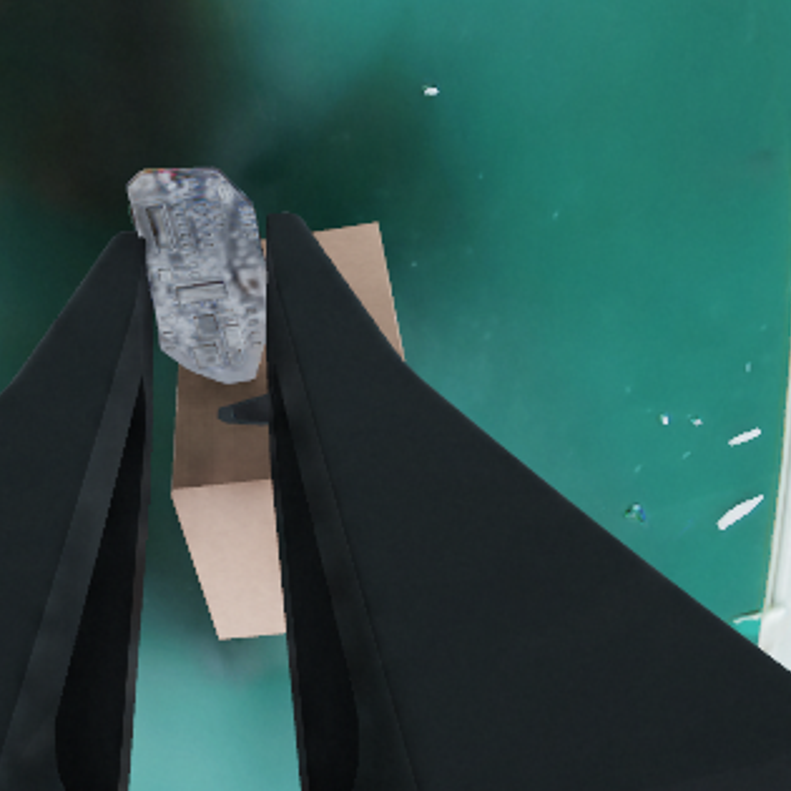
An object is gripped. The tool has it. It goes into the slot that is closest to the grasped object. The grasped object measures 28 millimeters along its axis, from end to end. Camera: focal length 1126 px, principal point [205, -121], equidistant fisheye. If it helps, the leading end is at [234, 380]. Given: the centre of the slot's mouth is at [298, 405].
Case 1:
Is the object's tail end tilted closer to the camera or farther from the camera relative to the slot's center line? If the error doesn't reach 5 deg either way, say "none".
none
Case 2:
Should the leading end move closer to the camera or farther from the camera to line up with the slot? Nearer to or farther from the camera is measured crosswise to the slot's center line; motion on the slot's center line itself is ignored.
Closer
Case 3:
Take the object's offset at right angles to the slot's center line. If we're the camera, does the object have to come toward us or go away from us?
toward us
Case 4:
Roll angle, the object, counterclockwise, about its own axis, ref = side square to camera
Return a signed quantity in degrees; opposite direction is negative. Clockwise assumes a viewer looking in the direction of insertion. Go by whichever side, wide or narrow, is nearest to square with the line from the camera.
-10.0
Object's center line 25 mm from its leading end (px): [184, 194]
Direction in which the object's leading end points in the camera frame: [0.20, 0.93, 0.30]
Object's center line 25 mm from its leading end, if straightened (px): [190, 194]
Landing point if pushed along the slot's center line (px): [241, 409]
